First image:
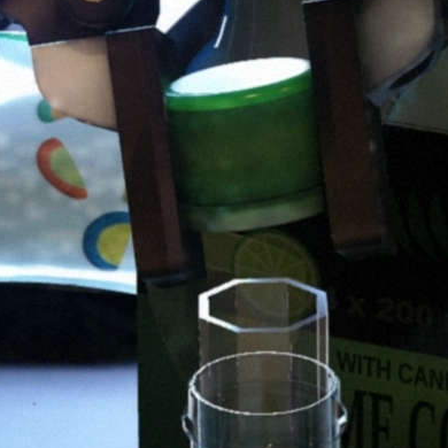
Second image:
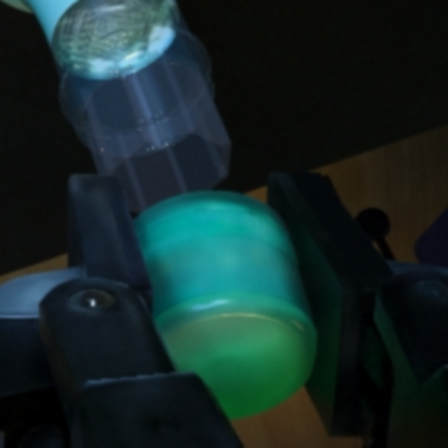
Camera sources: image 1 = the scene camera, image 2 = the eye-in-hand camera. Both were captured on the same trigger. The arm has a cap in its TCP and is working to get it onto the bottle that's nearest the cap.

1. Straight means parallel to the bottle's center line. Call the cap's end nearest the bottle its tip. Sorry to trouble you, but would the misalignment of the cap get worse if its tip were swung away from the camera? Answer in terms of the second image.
Yes

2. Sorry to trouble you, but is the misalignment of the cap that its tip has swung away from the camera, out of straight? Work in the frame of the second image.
Yes

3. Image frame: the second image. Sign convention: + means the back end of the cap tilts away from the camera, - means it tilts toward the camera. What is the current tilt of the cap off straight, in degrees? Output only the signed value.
-12

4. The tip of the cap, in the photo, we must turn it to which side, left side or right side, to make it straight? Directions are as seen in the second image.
left
